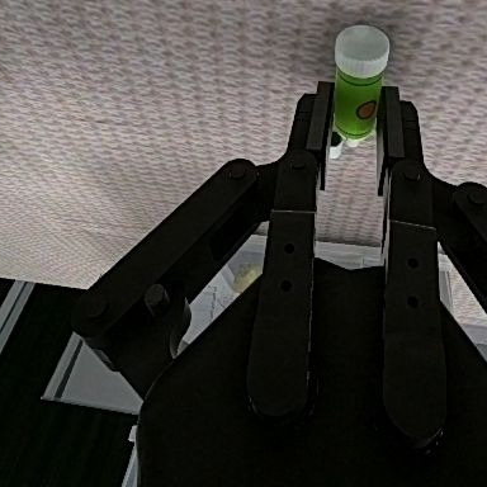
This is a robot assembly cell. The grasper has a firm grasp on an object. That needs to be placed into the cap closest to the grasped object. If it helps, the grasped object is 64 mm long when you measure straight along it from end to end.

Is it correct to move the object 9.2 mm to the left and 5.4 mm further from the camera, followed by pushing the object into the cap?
Yes. It's already straight, so go ahead.
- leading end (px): (352, 141)
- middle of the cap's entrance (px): (332, 139)
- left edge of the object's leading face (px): (345, 140)
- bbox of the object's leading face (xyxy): [345, 135, 359, 147]
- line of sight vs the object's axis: 32°
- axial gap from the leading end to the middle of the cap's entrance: 7.8 mm
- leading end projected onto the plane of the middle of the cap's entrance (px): (351, 150)
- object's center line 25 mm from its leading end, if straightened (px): (355, 109)
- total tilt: 1°
